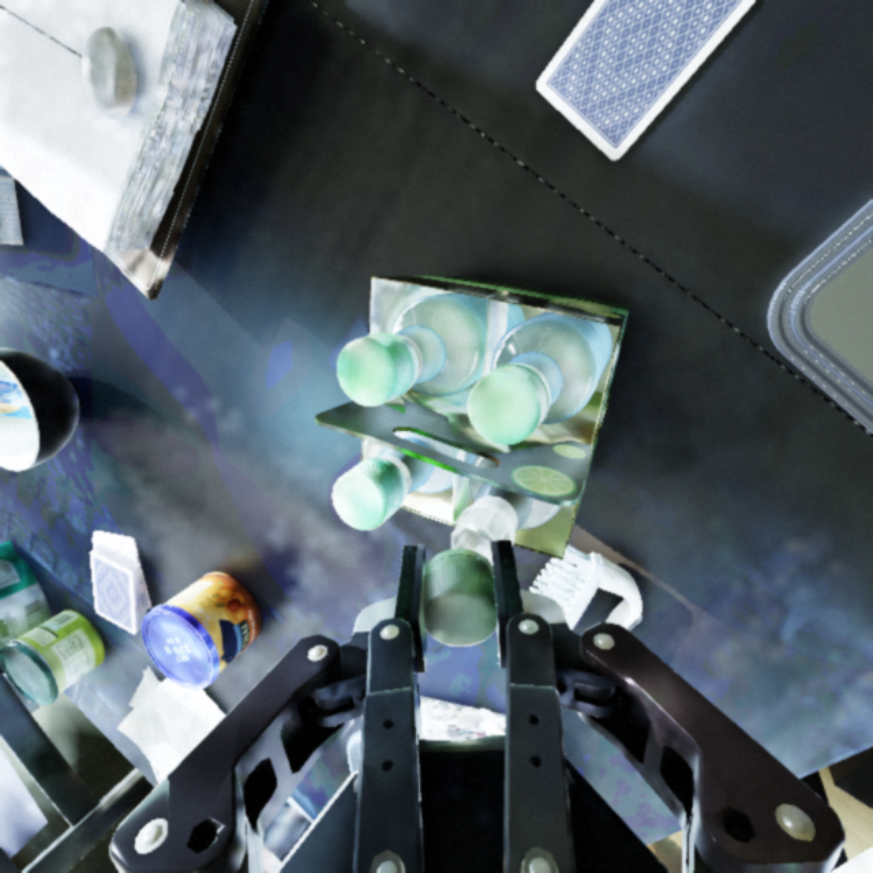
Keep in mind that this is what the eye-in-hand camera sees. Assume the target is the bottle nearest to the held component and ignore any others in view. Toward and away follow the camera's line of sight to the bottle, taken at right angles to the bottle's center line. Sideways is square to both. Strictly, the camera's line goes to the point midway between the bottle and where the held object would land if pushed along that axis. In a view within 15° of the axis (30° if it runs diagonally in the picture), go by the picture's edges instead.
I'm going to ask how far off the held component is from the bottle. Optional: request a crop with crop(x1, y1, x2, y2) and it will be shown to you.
crop(400, 490, 570, 660)
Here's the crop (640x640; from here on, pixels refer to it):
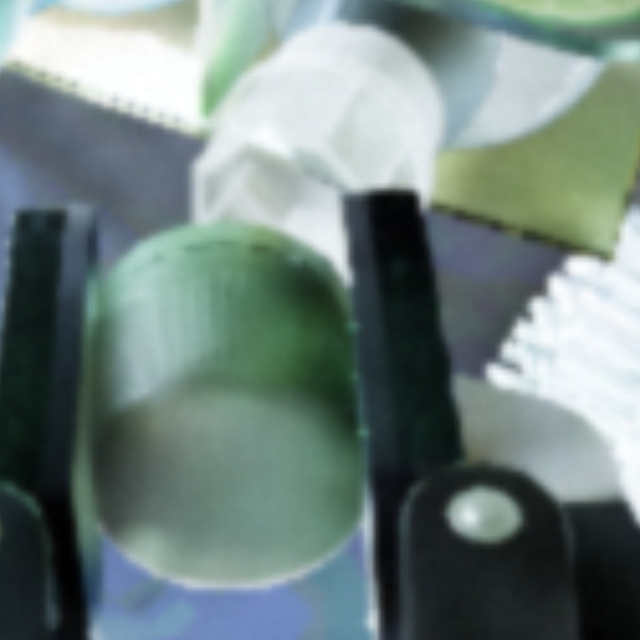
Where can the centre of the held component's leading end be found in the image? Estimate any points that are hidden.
(225, 326)
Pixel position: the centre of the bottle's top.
(283, 219)
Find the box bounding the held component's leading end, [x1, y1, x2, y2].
[91, 219, 358, 427]
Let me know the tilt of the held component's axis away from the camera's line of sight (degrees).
41
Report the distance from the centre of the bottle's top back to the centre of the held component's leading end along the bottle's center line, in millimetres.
16.0
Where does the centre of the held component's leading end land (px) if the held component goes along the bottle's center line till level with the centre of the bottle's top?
(278, 241)
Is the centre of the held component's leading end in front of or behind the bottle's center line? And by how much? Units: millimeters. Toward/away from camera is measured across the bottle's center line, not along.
2.6 mm behind
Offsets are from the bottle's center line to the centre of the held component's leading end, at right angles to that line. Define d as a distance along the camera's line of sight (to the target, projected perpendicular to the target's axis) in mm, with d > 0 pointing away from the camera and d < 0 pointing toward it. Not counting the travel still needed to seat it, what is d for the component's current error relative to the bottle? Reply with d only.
2.6
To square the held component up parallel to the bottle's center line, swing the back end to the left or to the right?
left
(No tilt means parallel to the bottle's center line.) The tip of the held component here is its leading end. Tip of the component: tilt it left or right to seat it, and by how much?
Right by 22°
